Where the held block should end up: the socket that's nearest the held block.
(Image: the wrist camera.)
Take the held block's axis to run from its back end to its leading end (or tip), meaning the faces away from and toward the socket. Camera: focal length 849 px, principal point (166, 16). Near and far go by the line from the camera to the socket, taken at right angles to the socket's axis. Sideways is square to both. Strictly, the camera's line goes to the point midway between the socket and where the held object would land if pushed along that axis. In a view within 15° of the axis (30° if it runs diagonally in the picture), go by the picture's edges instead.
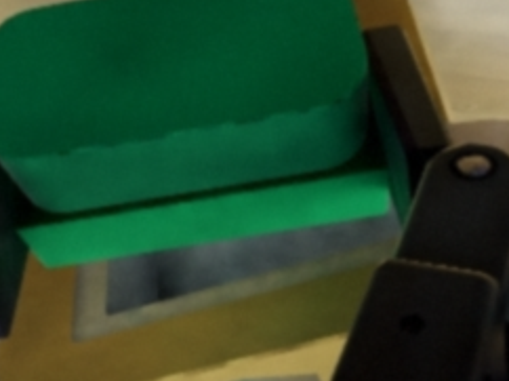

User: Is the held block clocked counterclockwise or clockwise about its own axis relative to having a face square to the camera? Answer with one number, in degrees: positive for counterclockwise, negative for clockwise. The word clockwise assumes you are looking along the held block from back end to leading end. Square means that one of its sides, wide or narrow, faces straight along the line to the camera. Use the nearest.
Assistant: -12

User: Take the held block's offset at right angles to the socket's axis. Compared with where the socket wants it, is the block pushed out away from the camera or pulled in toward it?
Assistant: Pulled in

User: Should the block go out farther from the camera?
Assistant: Yes

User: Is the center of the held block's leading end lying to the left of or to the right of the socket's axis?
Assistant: left

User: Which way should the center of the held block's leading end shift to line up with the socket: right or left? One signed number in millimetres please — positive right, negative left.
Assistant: 1

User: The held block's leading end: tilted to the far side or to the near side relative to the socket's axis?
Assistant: far side

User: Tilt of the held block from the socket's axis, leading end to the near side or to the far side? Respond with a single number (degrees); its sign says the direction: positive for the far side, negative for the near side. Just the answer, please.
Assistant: 18

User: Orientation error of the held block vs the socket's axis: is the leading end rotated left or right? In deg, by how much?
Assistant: 8° left

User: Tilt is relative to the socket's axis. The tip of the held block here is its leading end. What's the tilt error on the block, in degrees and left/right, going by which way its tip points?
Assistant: 8° left

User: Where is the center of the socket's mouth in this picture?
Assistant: (243, 206)

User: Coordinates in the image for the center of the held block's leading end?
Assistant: (203, 163)

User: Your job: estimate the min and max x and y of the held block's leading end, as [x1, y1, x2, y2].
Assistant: [43, 65, 389, 269]

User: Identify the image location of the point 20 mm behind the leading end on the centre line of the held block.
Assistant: (185, 113)

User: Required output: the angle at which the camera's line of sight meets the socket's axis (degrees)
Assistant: 39

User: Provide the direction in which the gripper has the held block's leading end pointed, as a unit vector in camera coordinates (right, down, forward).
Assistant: [0.19, 0.57, 0.80]

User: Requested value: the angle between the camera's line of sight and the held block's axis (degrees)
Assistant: 27

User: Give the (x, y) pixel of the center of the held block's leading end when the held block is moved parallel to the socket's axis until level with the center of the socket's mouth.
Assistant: (243, 214)
